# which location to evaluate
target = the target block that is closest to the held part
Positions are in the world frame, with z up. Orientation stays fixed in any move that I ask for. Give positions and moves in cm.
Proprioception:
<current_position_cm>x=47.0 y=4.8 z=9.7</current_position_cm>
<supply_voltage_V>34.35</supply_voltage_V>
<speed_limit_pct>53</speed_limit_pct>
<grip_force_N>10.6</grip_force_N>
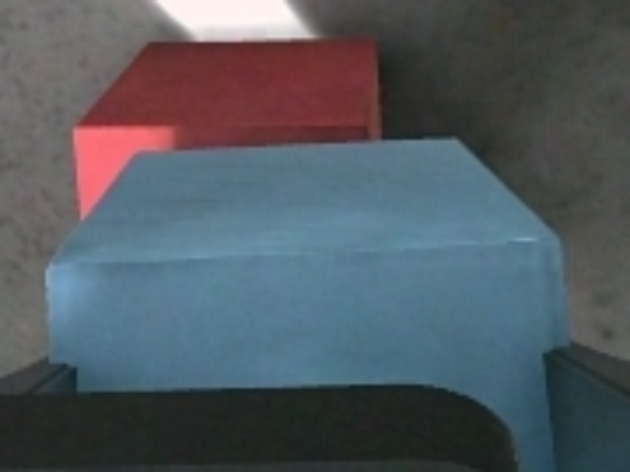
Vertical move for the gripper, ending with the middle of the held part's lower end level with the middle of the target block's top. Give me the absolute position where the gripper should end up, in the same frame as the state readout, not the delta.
x=47.0 y=4.8 z=8.4
